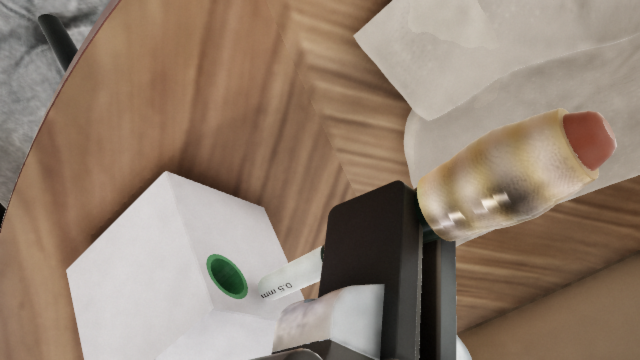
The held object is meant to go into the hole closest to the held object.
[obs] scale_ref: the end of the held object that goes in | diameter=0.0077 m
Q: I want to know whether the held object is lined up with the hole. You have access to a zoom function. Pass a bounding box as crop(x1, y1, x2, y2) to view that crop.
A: crop(170, 190, 340, 360)
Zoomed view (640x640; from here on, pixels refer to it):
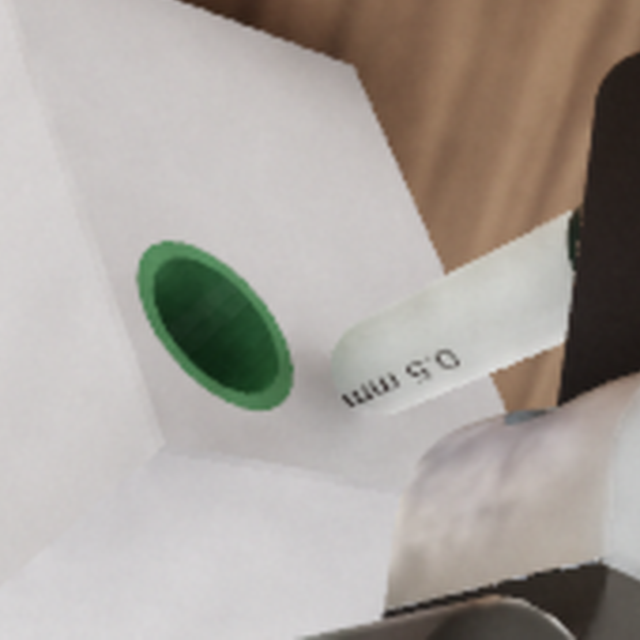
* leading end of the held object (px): [355, 376]
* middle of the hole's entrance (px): [216, 324]
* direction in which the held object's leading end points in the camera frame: [-0.71, 0.41, 0.57]
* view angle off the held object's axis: 46.7°
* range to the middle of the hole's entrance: 16.4 cm
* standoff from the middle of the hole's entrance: 1.7 mm
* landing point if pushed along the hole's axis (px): [338, 391]
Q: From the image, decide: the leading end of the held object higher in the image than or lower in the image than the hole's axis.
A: lower
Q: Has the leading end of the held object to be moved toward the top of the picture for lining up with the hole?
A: yes
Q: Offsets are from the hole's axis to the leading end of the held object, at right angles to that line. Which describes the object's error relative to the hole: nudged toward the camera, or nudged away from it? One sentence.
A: It's nudged away from the camera.
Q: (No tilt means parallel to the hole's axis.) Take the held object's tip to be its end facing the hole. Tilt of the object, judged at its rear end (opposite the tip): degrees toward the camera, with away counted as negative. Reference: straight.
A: 15.7°
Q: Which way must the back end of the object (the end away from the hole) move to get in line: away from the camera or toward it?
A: Away from the camera
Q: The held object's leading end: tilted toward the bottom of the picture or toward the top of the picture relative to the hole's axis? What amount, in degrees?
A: up, 10.5°
